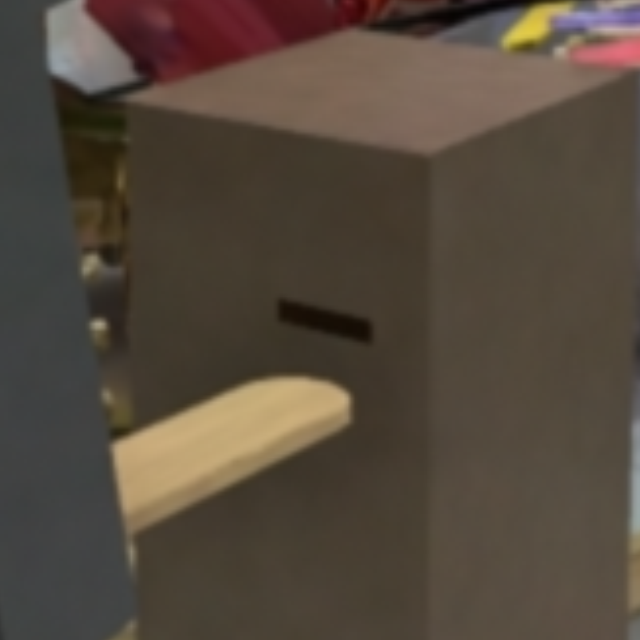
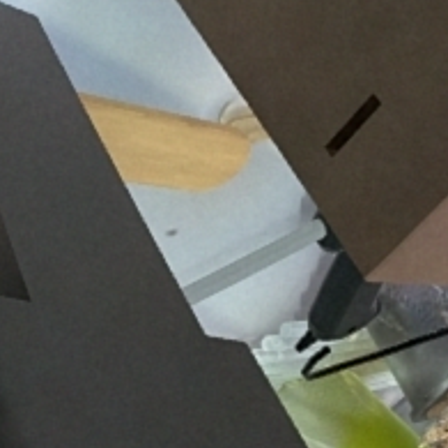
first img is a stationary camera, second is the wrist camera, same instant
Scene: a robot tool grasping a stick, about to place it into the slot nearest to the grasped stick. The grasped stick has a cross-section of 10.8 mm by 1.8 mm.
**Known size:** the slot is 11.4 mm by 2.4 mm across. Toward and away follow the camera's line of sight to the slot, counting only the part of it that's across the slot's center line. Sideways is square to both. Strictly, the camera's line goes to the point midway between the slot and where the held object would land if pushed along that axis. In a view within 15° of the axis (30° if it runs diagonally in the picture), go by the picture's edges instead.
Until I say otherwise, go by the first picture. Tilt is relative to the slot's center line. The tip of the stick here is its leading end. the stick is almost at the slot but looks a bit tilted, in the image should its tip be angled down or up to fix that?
its tip should be angled up.

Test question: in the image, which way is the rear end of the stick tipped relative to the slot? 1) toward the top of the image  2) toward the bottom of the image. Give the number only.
1

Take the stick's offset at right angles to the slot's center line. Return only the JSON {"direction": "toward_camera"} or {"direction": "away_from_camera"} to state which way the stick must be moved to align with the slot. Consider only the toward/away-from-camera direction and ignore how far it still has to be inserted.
{"direction": "away_from_camera"}

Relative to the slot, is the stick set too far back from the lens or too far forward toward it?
Too far forward toward the lens, 9.4 mm.

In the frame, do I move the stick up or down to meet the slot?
up

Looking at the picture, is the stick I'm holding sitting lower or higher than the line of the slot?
lower
